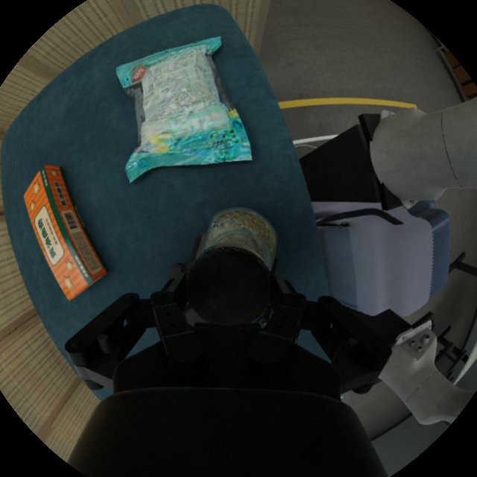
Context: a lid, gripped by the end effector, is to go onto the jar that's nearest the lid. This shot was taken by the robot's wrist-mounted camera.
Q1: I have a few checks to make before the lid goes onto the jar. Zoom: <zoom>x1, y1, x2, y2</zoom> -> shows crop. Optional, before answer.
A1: <zoom>190, 210, 320, 340</zoom>
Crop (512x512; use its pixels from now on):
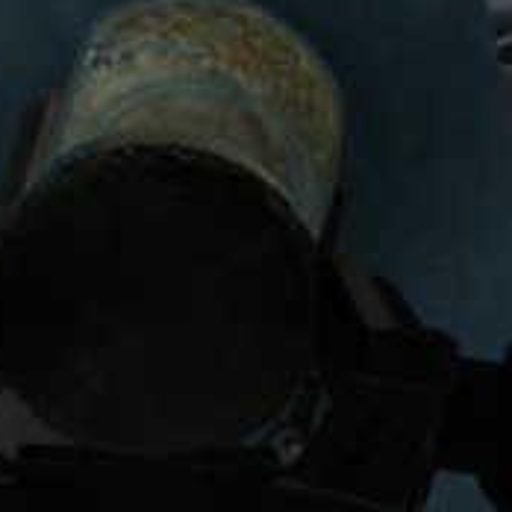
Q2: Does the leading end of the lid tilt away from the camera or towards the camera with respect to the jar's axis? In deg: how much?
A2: 2° away
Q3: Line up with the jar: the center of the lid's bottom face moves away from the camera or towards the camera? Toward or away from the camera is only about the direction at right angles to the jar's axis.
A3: Towards
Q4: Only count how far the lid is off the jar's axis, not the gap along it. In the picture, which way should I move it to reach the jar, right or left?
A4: right
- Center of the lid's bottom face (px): (155, 285)
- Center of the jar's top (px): (190, 215)
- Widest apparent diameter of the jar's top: 261 px
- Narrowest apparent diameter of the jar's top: 246 px
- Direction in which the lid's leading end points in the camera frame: [-0.03, -0.14, 0.99]
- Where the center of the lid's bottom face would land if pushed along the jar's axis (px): (156, 246)
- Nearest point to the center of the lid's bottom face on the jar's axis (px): (193, 249)
